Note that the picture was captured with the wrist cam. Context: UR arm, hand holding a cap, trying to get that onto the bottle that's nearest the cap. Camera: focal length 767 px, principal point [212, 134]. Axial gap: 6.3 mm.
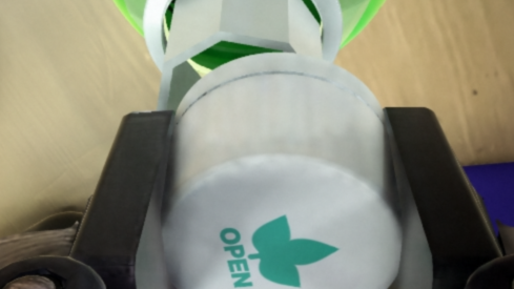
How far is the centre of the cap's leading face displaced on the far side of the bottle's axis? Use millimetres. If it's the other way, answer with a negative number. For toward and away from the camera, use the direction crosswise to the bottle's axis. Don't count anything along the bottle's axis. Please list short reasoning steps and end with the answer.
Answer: Leading end at [278, 142], bottle at [237, 103]
Gap along the axis ≈ 6.3 mm
Pushed straight on, it lands at [278, 113]
Its miss has a component of 9.3 px away from the camera
Scale that way ≈ 5.44 px/mm
Offset = 9.3 / 5.44 = 1.7 mm
Answer: 1.7
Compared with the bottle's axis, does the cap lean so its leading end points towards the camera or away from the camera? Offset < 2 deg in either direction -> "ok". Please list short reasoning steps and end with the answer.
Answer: If it were straight, the cap would be seen about 41° from end-on
It's seen about 40° from end-on
Its back end leans 41 - 40 = 1° towards the camera, so its leading end points away from the camera
Answer: ok
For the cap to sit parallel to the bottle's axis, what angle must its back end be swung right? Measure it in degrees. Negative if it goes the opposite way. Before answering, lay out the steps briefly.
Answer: Leading end at [278, 142]
20 mm back along its center line: [278, 249]
If it were straight, that would be at [279, 252]
The difference has a component of 0.6 px left
At about 8.49 px/mm, that's 0.6 / 8.49 = 0.1 mm
Its back end leans asin(0.1 / 20) = 0° that way
Answer: 0
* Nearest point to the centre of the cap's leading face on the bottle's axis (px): [236, 131]
